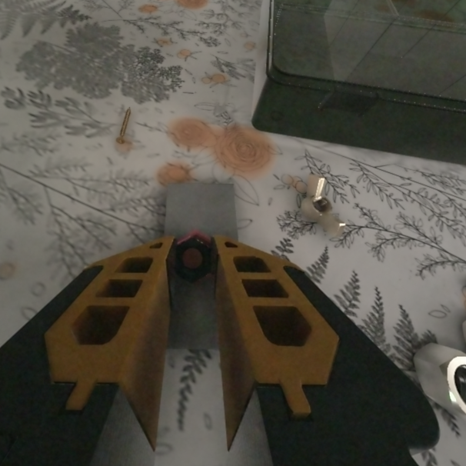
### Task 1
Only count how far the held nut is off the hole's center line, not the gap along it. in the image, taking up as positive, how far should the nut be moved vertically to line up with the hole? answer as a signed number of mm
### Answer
+1.2 mm

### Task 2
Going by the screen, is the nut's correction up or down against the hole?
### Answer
The correction is up on the screen.

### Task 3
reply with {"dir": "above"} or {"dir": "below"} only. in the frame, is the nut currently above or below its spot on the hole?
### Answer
{"dir": "below"}

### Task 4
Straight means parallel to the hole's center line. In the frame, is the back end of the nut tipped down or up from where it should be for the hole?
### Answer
down

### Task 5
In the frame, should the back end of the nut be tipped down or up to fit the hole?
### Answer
up

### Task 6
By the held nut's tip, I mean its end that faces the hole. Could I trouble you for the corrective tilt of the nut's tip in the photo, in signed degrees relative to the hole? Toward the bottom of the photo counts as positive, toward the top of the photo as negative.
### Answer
+10°

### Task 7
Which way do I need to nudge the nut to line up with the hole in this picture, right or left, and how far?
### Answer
Right, 1.9 mm
